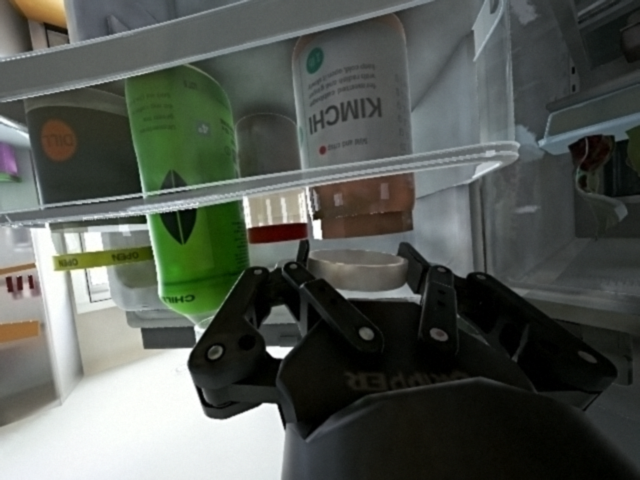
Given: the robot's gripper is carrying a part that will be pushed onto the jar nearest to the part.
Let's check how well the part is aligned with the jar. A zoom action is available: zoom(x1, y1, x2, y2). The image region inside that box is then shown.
zoom(250, 150, 430, 330)
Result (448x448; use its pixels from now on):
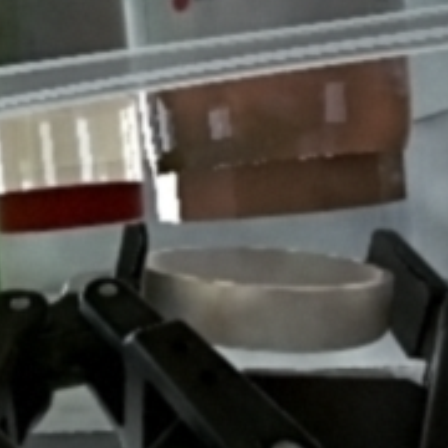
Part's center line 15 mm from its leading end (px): (258, 311)
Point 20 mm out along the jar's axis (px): (283, 278)
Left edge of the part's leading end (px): (140, 255)
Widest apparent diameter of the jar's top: 245 px
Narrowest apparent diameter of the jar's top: 11 px
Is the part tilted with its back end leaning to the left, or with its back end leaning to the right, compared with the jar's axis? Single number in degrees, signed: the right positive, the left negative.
-7.8
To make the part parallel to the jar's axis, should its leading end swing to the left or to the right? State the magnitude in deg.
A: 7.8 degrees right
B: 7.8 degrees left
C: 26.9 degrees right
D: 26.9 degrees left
B
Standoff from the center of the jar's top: 15.9 mm
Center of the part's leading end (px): (260, 262)
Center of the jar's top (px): (277, 209)
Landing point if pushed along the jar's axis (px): (255, 210)
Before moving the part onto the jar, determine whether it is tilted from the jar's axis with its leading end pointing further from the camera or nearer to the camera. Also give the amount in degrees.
Nearer, 0.5 degrees
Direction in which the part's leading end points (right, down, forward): [0.03, -1.00, -0.09]
